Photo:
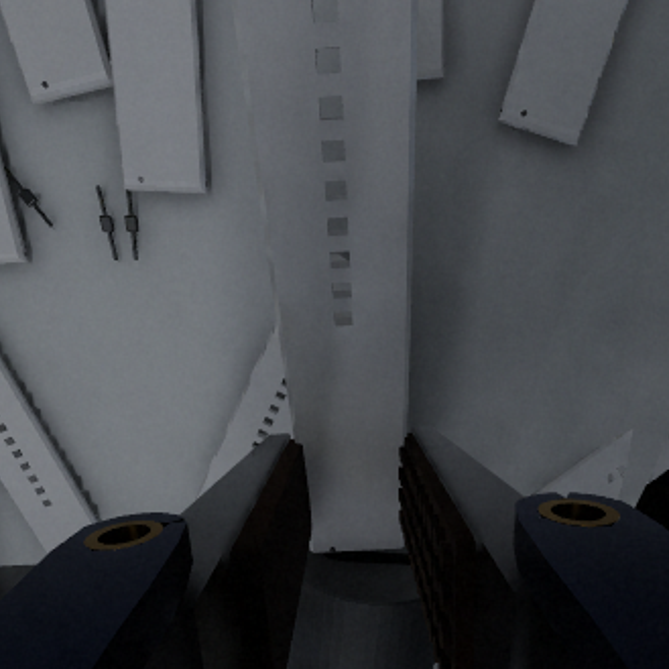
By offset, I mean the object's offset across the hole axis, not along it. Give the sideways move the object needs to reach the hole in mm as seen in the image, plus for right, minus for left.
+4 mm

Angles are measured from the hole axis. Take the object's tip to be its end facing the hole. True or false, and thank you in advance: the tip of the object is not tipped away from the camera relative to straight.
False

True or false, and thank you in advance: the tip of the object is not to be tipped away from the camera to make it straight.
True

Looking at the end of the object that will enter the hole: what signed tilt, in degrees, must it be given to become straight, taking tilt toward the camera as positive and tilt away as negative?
20°

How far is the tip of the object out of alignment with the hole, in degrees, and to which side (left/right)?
6 degrees, right

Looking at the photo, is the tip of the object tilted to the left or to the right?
To the right.
